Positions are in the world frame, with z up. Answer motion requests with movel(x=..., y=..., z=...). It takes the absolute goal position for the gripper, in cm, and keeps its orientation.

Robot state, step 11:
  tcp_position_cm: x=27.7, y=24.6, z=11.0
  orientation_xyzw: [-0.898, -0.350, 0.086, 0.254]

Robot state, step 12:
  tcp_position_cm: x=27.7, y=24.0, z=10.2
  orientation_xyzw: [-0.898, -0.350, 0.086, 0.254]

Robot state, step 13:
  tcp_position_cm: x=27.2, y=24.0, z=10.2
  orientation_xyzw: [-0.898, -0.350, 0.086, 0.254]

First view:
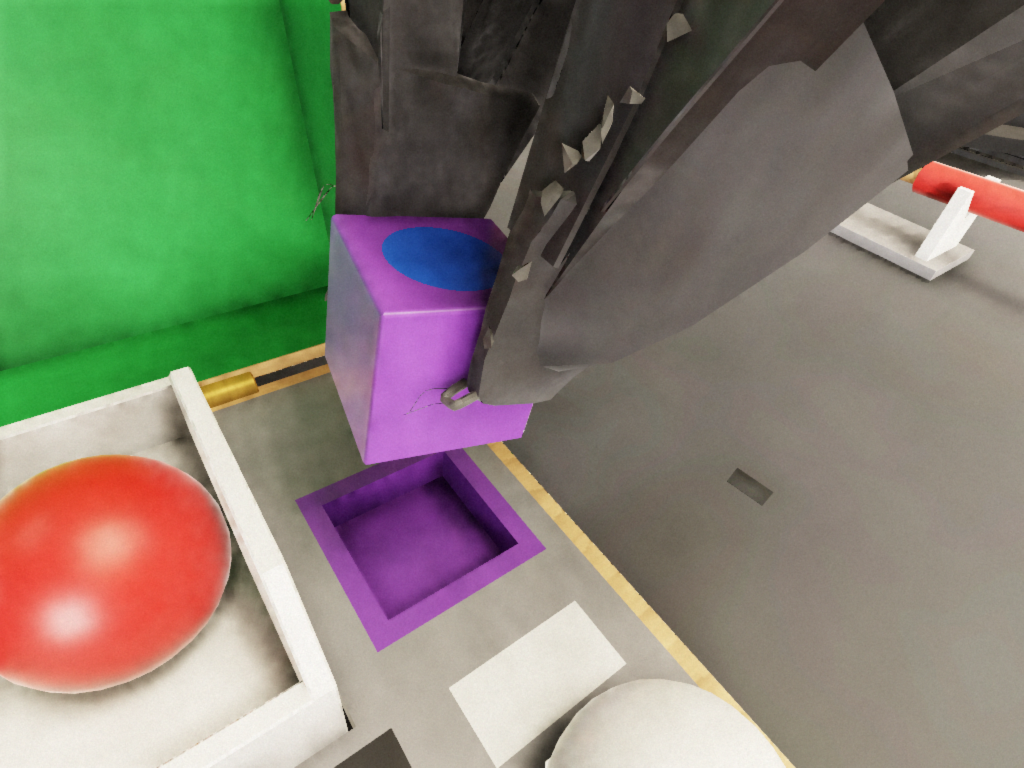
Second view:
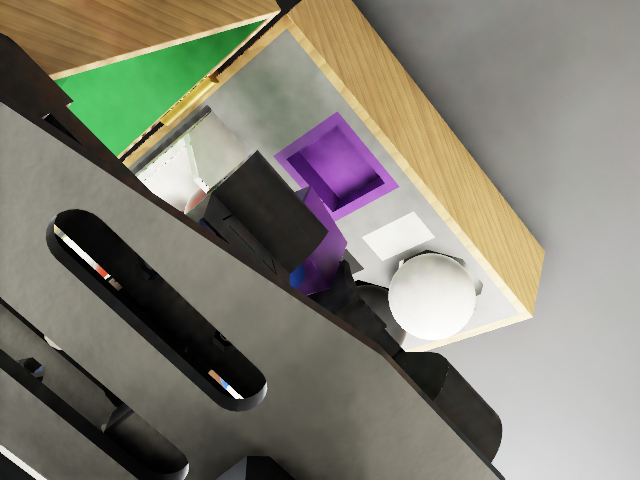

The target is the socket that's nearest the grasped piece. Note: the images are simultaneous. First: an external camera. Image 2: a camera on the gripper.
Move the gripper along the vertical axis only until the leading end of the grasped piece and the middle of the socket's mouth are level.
movel(x=27.2, y=24.0, z=7.1)

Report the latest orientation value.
[-0.898, -0.350, 0.086, 0.254]

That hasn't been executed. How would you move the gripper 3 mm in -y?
movel(x=27.2, y=23.7, z=10.2)

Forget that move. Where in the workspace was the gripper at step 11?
x=27.7, y=24.6, z=11.0
